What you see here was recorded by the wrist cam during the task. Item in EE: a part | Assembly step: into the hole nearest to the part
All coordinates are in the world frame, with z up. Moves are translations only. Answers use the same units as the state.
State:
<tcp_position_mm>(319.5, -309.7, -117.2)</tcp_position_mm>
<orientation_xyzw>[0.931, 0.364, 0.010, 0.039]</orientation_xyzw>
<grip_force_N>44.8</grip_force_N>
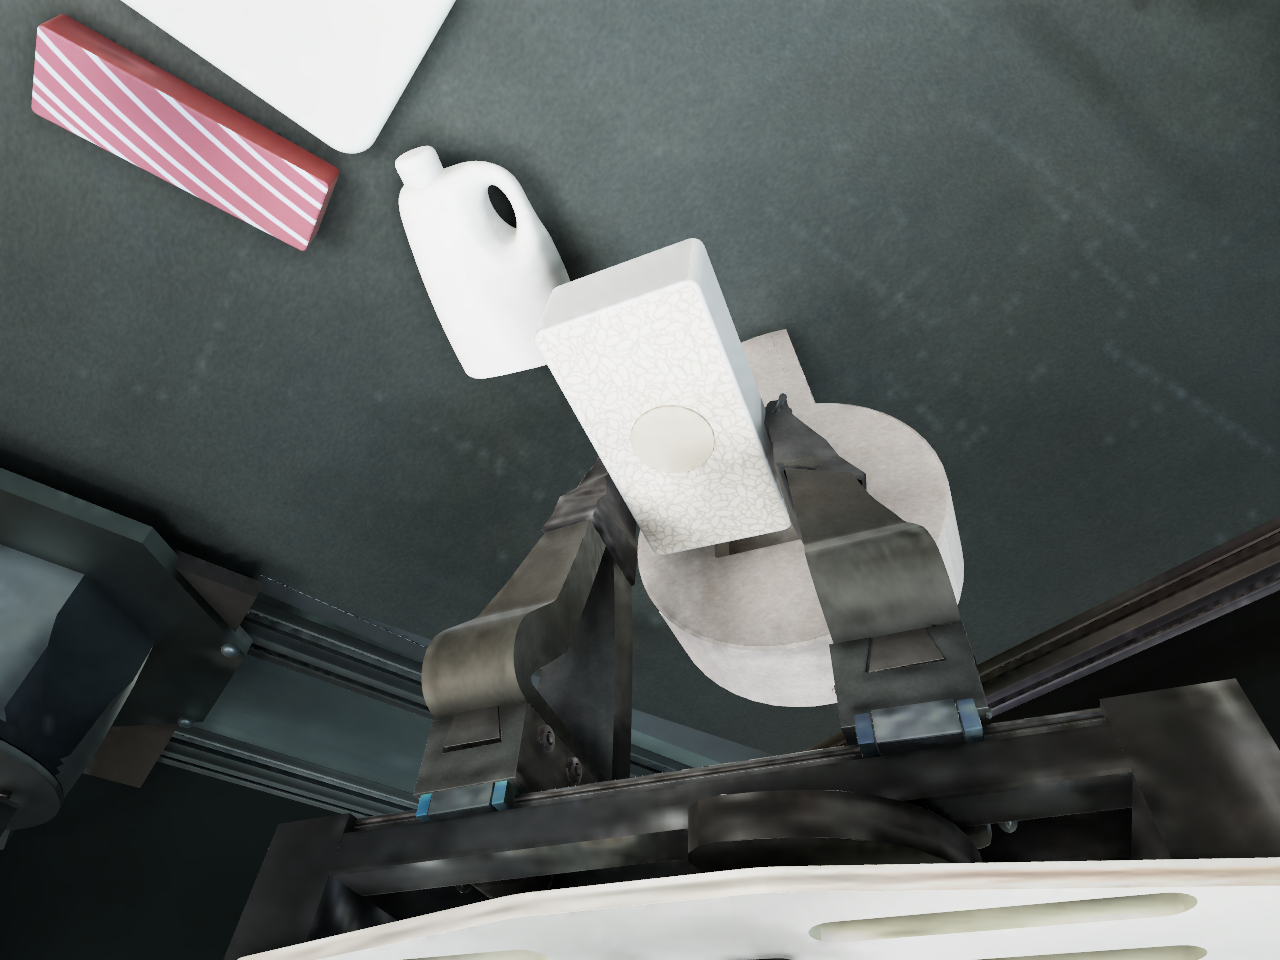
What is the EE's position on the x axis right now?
319.5
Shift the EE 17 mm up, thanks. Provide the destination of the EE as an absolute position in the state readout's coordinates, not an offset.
(319.5, -309.7, -100.2)
